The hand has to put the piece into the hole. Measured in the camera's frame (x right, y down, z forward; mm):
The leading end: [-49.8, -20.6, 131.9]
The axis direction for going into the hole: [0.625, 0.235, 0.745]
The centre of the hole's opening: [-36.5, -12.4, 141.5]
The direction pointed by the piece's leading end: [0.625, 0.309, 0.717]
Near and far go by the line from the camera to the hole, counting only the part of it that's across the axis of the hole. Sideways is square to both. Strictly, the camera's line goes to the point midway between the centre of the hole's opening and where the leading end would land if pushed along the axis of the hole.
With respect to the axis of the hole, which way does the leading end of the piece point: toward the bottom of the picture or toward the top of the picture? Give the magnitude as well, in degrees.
4° down
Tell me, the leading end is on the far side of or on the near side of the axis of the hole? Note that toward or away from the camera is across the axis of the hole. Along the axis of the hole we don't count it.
far side
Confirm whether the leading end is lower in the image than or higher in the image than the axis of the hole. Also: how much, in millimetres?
2.9 mm higher
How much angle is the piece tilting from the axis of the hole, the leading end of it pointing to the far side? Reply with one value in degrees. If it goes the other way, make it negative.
-2
